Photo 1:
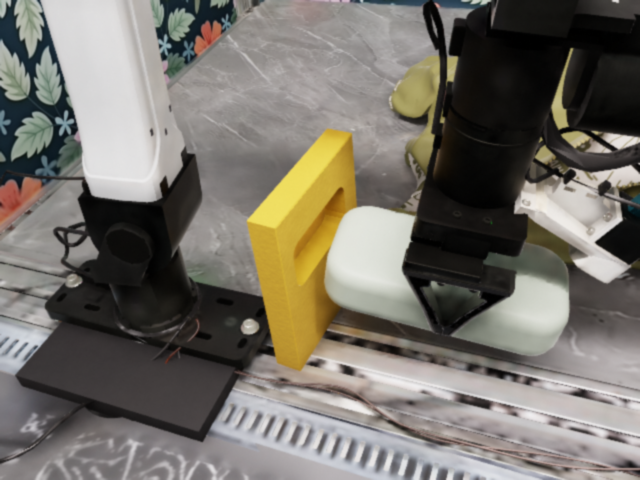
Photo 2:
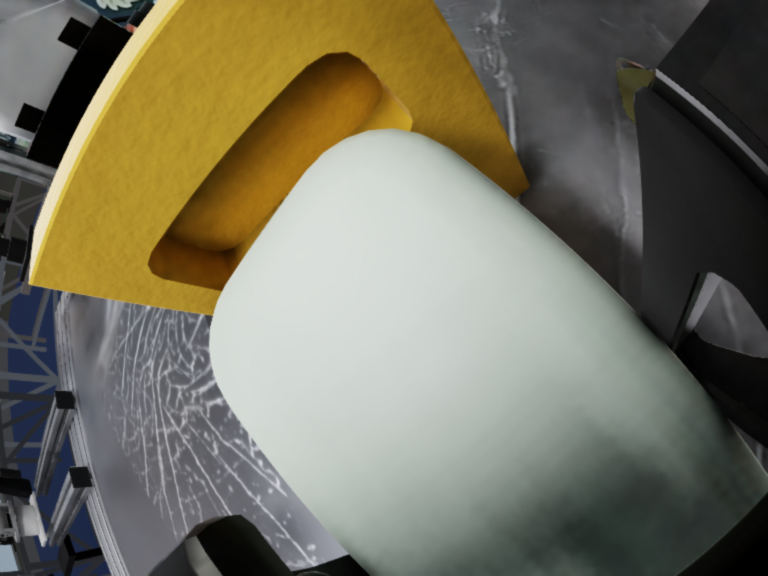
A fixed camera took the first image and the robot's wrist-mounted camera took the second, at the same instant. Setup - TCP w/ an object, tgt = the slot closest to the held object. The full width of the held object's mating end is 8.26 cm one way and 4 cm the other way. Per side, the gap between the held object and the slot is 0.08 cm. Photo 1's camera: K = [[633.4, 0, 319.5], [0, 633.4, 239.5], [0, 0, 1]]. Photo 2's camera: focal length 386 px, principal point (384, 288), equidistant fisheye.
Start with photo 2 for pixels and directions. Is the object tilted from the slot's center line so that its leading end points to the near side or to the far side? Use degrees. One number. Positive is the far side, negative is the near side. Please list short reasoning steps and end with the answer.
If it were straight, the object would be seen about 53° from end-on
It's seen about 57° from end-on
Its rear end leans 57 - 53 = 4° to the far side, so its leading end points to the near side
Final answer: -4
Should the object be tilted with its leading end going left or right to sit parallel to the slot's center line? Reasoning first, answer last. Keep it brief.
Leading end at (296, 236)
50 mm back along its center line: (422, 371)
If it were straight, that would be at (375, 401)
The difference has a component of 56.2 px right
At about 4.35 px/mm, that's 56.2 / 4.35 = 12.9 mm
Its rear end leans asin(12.9 / 50) = 15° that way, so its leading end points left
Final answer: right
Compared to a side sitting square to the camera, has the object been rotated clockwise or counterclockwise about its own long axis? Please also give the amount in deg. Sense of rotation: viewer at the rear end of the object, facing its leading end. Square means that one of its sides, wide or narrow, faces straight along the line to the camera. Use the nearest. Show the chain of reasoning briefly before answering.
Across its leading end, its midline runs from (248, 302) to (354, 162)
Square to the camera, that would run from (230, 298) to (365, 176)
So it's rolled about 19° counterclockwise
Final answer: counterclockwise, 19°
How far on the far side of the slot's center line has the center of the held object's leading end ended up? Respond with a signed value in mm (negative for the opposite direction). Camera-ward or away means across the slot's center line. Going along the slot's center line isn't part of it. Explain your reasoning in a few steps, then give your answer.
Photo 2: leading end at (296, 236), slot at (273, 195)
Photo 1: leading end at (332, 248), slot at (321, 235)
Let g be the gap along the axis, d the offset away from photo 2's camera, and s the offset to the right in photo 2
s ≈ 1.5 mm
In photo 2 it looks 13.0 mm out along the axis: 0.72 g + 0.7 d - 0.01 s = 13.0
In photo 1 it looks 7.9 mm across the axis (down is positive): 0.97 d - 0.24 s = 7.9
Solving: g = 9.8 mm, d = 8.5 mm
Final answer: 8.5
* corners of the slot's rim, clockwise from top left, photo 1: (343, 182), (346, 222), (298, 291), (292, 249)
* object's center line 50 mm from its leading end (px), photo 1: (396, 264)
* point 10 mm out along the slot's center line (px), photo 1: (333, 238)
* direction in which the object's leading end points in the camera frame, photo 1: [-0.96, -0.24, 0.13]
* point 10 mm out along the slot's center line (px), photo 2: (284, 220)
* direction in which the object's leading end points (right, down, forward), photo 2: [-0.66, -0.68, 0.31]
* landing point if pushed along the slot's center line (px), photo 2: (286, 211)
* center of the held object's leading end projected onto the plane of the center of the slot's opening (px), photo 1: (320, 245)
